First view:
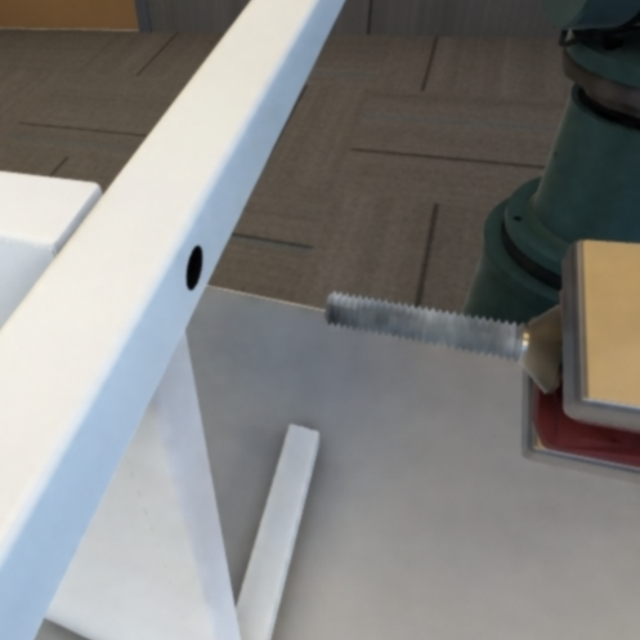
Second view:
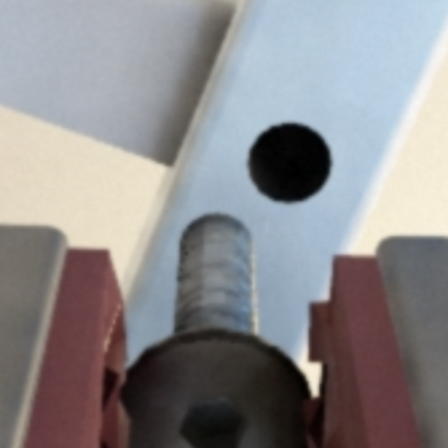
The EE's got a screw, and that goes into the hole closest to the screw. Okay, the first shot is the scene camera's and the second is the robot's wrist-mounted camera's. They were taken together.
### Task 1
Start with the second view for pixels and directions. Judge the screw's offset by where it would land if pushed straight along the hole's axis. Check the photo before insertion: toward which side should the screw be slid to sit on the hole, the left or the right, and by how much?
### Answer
The right, 5.2 mm
